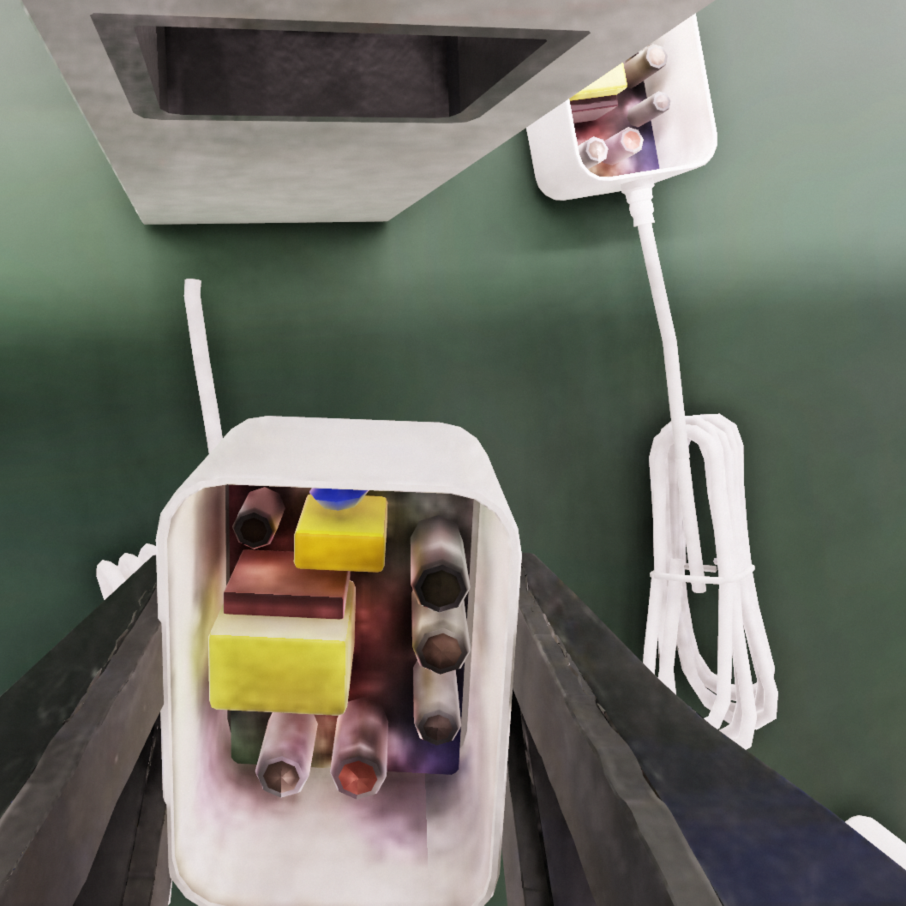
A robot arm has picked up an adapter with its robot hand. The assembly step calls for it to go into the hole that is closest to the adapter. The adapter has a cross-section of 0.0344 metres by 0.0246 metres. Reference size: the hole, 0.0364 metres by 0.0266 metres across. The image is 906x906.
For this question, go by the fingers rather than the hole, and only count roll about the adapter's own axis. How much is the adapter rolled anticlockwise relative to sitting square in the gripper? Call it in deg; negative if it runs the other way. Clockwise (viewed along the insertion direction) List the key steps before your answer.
Across its leading end, its midline runs from (214, 434) to (482, 444)
Square in the fingers, that would run from (212, 436) to (481, 442)
So it's rolled about 3° anticlockwise
Answer: +3
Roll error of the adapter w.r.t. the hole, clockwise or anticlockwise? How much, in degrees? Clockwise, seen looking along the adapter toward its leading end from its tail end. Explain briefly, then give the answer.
Across its leading end, its midline runs from (214, 434) to (482, 444)
Matched to the hole, that would run from (210, 444) to (476, 435)
So it's rolled about 14° anticlockwise
Answer: Anticlockwise, 14°
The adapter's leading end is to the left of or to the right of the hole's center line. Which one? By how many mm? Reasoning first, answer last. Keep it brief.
Leading end at (347, 439), hole at (329, 81)
Gap along the axis ≈ 37.1 mm
Pushed straight in, it lands at (333, 86)
Its miss has a component of 3.3 px to the right
Scale that way ≈ 9.66 px/mm
Offset = 3.3 / 9.66 = 0.3 mm
Answer: Right, 0.3 mm
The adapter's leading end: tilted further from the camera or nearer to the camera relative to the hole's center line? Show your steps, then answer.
If it were straight, the adapter would be seen about 97° from end-on
It's seen about 107° from end-on
Its tail end leans 107 - 97 = 10° further from the camera, so its leading end points nearer to the camera
Answer: Nearer
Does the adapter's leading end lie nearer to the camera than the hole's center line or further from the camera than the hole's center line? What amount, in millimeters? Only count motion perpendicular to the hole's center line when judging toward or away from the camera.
Further, 1.9 mm
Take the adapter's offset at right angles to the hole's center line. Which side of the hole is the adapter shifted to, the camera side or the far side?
The far side, 1.9 mm.
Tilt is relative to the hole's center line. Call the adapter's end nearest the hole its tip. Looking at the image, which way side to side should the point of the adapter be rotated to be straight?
Left
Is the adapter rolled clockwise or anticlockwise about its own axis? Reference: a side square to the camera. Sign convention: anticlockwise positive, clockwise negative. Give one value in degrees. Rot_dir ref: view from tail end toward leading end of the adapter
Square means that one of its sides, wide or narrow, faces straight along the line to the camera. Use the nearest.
+4
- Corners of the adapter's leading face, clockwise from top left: (236, 405), (473, 414), (494, 485), (183, 472)
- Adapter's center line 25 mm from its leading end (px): (343, 653)
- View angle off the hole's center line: 73°
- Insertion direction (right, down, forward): [-0.04, -1.00, -0.03]
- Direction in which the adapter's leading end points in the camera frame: [0.03, -0.98, -0.20]
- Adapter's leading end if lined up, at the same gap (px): (344, 441)
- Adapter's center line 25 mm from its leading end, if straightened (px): (357, 672)
